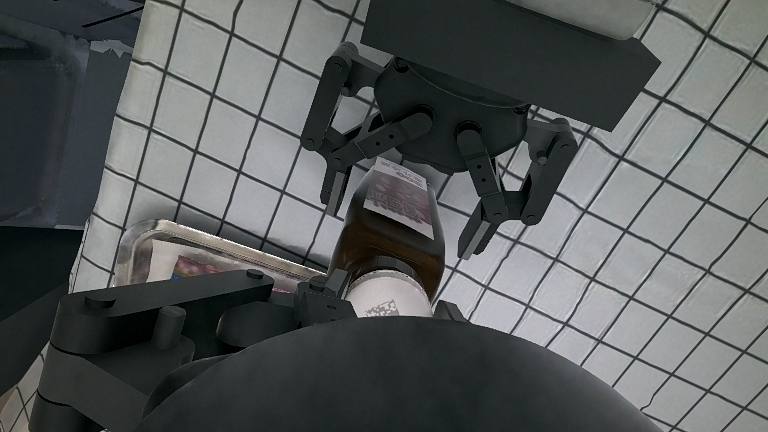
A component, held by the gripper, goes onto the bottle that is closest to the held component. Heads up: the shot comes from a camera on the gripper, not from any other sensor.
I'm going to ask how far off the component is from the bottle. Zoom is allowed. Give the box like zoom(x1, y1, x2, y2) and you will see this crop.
zoom(320, 220, 490, 390)
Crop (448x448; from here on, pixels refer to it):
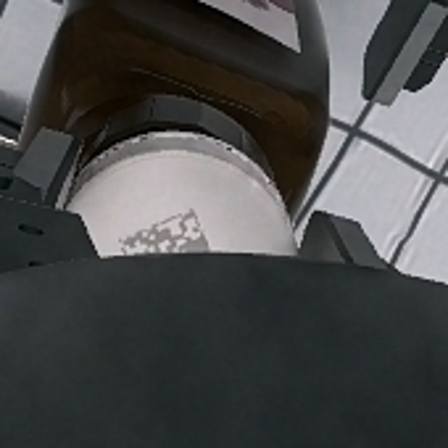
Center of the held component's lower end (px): [172, 251]

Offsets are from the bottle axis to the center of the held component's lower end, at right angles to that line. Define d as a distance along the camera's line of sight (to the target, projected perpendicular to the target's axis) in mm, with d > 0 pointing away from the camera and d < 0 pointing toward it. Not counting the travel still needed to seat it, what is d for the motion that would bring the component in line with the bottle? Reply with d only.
2.2

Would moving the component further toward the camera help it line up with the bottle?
No
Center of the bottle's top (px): [166, 204]
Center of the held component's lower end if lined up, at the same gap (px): [159, 261]
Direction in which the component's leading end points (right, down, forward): [-0.01, -0.04, 1.00]

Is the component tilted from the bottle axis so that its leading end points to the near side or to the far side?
Far side

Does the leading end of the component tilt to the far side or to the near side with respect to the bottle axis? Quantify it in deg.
Far side, 17°
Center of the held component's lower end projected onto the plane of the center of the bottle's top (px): [178, 194]

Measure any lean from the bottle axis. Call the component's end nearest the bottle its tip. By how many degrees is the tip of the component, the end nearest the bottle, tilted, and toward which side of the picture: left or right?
3° to the left

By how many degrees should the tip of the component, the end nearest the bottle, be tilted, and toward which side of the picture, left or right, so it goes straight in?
3° to the right
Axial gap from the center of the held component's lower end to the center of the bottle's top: 18.3 mm
